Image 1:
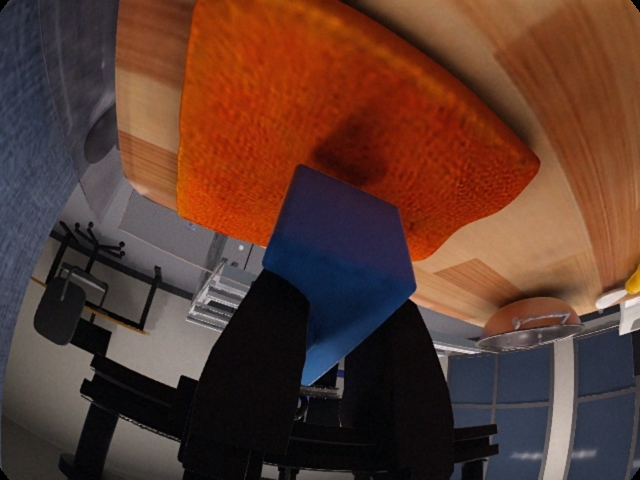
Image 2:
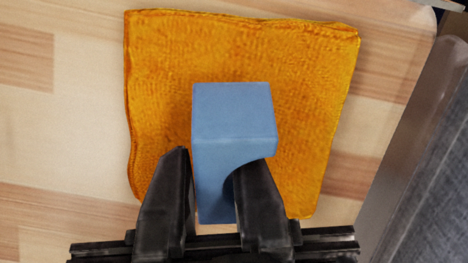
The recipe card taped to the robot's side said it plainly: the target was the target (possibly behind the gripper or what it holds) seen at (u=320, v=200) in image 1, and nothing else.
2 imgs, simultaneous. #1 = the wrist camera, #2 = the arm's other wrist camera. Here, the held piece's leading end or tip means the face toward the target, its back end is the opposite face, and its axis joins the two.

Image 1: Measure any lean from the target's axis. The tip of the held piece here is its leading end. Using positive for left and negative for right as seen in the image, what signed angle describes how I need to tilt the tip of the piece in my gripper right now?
-2°
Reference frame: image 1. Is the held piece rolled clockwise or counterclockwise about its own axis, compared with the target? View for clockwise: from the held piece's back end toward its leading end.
counterclockwise
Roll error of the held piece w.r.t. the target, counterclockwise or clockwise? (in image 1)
counterclockwise
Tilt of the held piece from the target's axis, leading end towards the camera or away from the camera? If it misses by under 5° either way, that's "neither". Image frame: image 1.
away
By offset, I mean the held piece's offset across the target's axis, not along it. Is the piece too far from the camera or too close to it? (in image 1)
Too far from the camera, by 8.6 mm.
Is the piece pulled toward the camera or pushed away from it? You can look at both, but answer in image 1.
pushed
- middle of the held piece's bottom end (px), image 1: (309, 258)
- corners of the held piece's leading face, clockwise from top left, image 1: (297, 160), (400, 206), (316, 318), (245, 294)
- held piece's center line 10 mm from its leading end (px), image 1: (305, 281)
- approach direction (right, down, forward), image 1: [0.16, -0.87, 0.47]
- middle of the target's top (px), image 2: (234, 130)
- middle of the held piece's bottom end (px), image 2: (229, 130)
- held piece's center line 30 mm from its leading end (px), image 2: (233, 189)
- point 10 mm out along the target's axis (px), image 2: (234, 140)
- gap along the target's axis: 17.0 mm
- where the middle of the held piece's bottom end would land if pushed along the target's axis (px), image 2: (229, 114)
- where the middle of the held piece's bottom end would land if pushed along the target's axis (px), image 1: (318, 215)
